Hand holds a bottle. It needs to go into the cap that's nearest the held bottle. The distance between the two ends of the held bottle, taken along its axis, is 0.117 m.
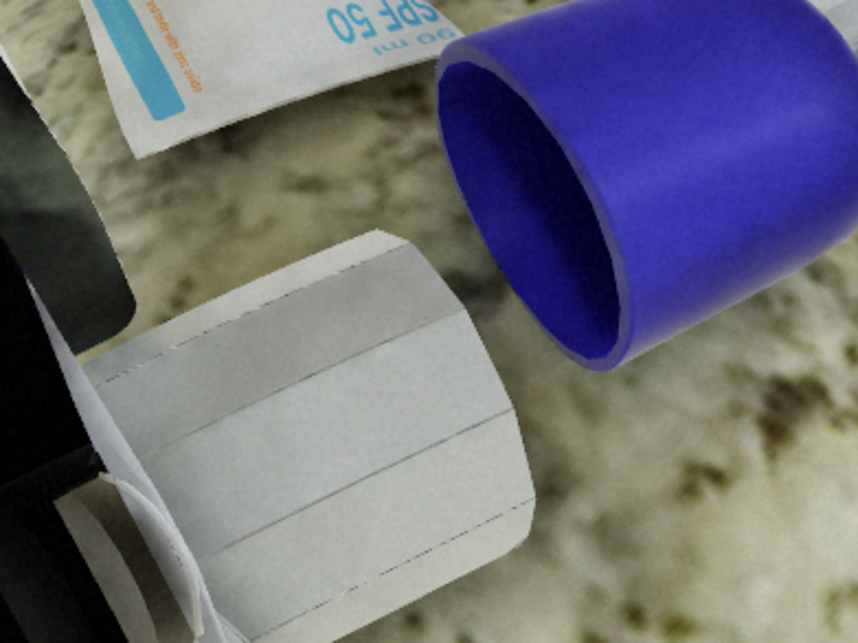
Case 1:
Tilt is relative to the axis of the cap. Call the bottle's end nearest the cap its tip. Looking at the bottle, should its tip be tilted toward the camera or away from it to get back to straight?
toward
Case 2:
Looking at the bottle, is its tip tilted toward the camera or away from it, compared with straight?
away
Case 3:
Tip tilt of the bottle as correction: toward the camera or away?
As correction, the tip should be tilted 7° toward the camera.
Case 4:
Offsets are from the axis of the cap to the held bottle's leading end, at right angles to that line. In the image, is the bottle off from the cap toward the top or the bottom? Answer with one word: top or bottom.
bottom
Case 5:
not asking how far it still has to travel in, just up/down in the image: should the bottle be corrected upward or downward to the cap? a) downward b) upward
b
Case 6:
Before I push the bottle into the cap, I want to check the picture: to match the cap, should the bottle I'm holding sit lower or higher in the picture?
higher
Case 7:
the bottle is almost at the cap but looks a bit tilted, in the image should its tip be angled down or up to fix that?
its tip should be angled up.
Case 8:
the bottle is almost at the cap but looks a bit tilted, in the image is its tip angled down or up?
its tip is angled down.
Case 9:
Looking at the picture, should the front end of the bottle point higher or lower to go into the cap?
higher
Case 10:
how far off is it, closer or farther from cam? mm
closer, 5 mm
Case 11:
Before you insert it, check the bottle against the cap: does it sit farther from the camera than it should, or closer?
Closer
